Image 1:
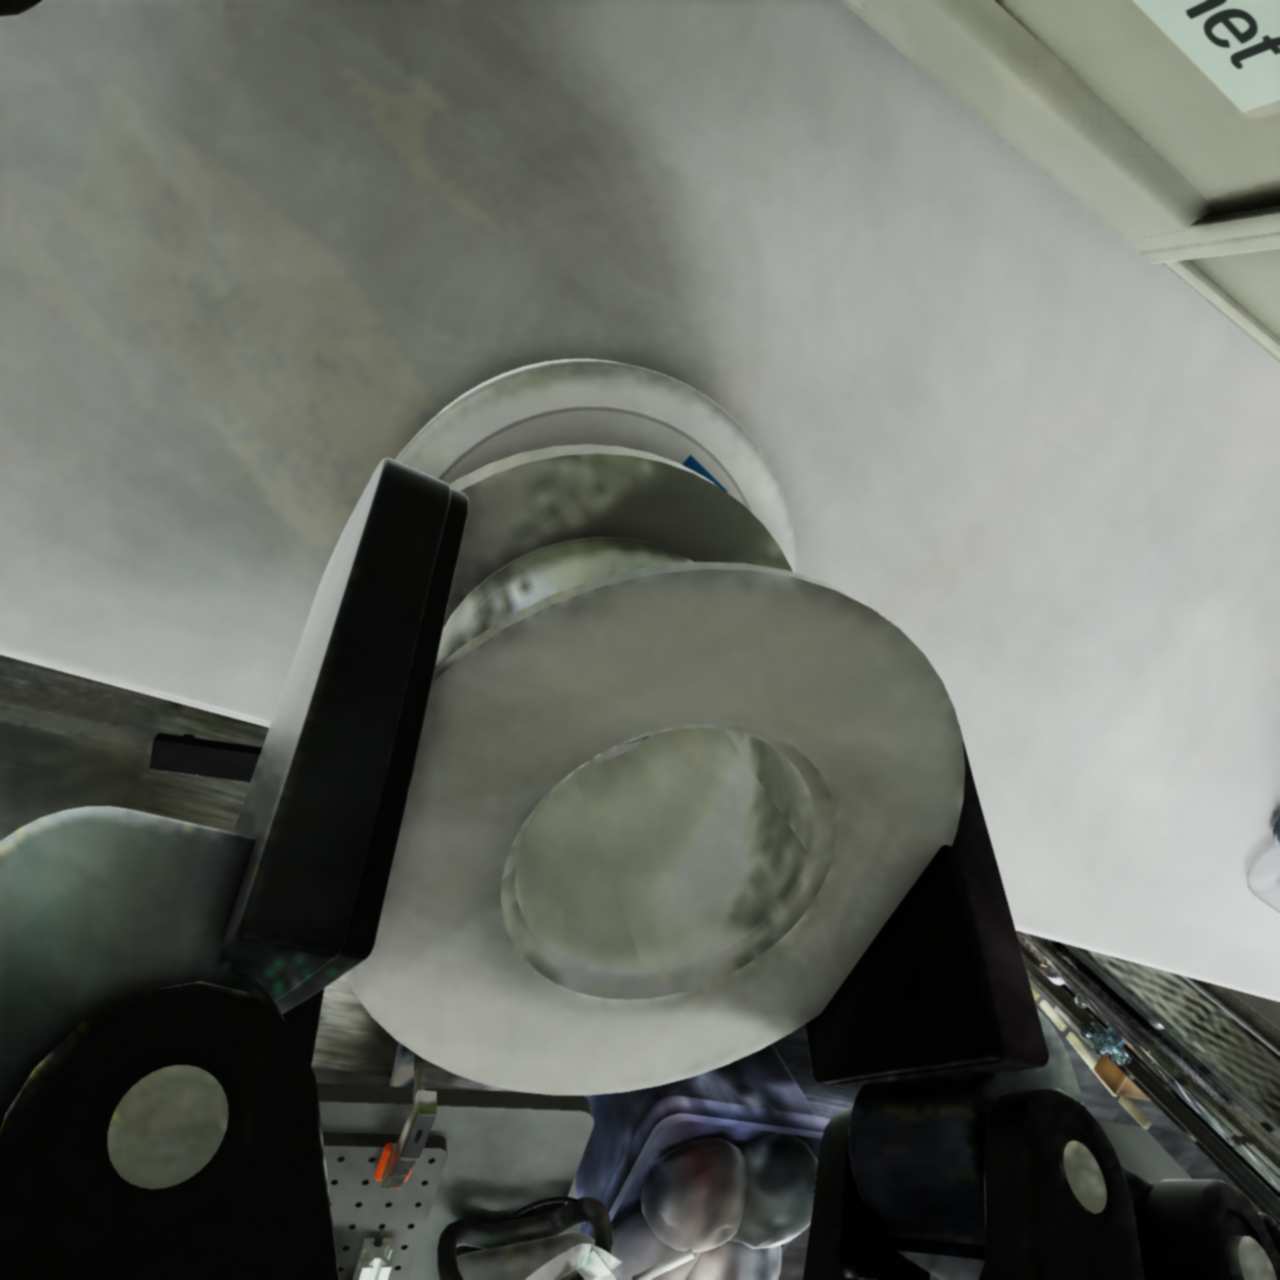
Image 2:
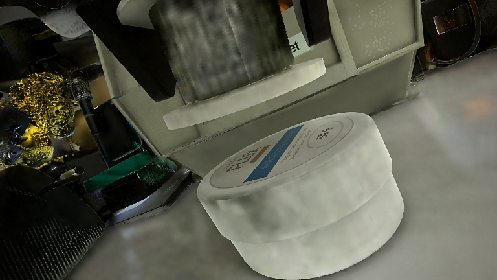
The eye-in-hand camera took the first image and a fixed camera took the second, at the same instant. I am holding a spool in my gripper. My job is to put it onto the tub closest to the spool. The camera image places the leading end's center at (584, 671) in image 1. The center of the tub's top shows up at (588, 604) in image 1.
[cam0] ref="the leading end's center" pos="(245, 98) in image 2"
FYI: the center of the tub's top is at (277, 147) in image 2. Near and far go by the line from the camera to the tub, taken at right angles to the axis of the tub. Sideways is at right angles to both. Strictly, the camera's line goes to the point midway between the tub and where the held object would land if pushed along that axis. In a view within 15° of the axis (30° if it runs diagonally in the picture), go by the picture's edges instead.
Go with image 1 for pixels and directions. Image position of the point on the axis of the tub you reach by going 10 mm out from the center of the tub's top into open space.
(602, 625)

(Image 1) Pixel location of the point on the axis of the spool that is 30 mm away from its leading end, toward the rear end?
(664, 826)

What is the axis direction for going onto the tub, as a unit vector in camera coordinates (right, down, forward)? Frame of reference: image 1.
[-0.24, -0.32, 0.92]

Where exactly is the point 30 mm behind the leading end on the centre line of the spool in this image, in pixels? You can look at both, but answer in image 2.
(212, 5)

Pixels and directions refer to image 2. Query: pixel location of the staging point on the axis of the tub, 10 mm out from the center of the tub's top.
(266, 121)

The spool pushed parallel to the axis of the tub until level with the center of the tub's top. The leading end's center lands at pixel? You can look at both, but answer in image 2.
(269, 153)

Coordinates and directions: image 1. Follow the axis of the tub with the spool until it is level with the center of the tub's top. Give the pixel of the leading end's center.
(558, 620)

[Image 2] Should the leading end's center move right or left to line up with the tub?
Right

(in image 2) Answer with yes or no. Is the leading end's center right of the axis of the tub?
No

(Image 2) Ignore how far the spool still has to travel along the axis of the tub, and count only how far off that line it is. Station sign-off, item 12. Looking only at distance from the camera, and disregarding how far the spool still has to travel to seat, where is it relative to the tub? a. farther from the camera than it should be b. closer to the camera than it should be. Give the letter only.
b

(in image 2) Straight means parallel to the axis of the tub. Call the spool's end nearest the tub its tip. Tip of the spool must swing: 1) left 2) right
2

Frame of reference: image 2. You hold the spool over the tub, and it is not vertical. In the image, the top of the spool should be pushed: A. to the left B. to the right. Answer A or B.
A

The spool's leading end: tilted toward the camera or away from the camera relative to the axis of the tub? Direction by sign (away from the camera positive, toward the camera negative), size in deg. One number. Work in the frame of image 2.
5

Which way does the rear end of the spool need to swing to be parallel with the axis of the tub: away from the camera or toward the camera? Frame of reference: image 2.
Away
